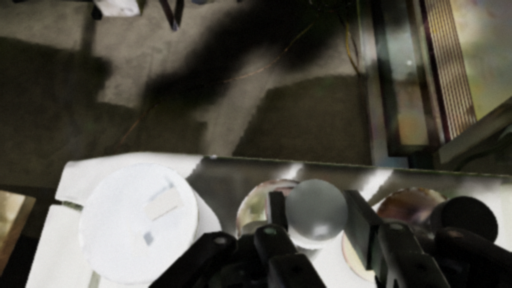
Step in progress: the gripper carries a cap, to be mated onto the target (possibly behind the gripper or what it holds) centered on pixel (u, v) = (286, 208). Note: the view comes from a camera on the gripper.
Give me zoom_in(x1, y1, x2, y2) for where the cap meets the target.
zoom_in(230, 140, 370, 280)
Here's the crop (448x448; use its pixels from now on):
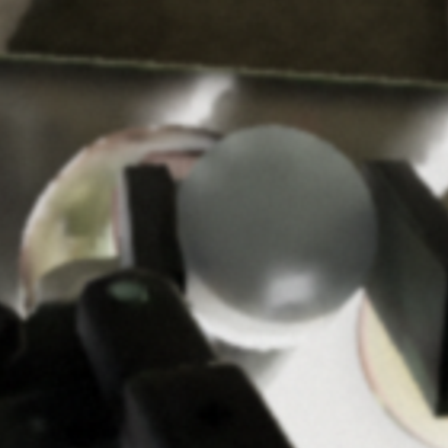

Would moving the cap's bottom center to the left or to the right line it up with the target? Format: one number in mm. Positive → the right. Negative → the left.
-12

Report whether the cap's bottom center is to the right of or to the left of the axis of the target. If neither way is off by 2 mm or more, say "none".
Right

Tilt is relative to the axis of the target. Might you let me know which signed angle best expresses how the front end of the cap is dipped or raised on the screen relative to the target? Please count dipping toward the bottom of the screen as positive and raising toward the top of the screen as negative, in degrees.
+4°

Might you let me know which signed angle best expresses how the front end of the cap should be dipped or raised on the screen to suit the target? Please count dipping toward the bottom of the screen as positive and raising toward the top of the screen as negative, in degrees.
-4°

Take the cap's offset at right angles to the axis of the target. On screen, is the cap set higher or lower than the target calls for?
lower

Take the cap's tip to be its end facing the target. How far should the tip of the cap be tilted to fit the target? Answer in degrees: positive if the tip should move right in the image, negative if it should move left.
+3°

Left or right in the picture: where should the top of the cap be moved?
Left

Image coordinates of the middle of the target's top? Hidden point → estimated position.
[181, 217]

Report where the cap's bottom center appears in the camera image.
[258, 251]

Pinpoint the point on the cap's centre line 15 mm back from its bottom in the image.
[275, 228]

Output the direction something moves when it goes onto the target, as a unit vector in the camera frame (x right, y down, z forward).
[0.03, 0.36, 0.93]

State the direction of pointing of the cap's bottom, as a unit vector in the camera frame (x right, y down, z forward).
[-0.02, 0.43, 0.90]

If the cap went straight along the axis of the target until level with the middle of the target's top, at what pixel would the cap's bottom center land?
[253, 258]

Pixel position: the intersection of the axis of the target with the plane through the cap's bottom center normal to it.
[184, 209]
